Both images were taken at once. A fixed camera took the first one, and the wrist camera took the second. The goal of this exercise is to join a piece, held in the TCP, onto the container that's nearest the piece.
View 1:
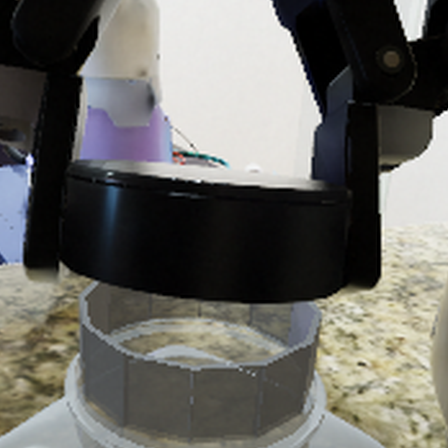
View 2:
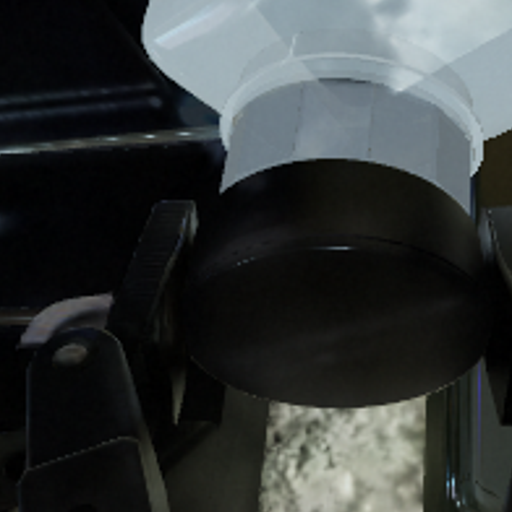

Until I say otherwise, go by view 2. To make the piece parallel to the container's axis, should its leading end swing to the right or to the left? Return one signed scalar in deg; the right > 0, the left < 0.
3
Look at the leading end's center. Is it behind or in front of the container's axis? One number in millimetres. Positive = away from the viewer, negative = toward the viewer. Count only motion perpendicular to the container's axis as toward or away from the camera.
0.1
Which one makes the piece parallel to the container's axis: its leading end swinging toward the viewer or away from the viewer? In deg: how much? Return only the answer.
13° toward
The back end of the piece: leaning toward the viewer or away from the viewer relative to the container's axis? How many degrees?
13° toward
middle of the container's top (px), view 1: (199, 303)
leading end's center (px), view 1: (199, 269)
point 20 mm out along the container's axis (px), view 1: (206, 210)
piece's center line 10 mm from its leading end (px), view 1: (204, 219)
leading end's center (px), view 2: (339, 259)
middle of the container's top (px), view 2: (344, 223)
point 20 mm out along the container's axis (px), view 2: (336, 319)
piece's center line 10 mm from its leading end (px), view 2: (338, 302)
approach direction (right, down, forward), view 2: [0.07, -0.90, 0.42]
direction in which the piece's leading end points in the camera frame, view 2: [-0.01, -0.79, 0.62]
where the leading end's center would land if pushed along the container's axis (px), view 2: (342, 223)
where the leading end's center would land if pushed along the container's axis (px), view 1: (197, 303)
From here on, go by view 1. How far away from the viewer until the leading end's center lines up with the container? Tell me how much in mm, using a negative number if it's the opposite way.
0.2
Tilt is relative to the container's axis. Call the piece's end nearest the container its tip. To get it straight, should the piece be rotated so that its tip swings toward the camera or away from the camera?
Away from the camera
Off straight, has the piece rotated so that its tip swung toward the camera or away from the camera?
Toward the camera
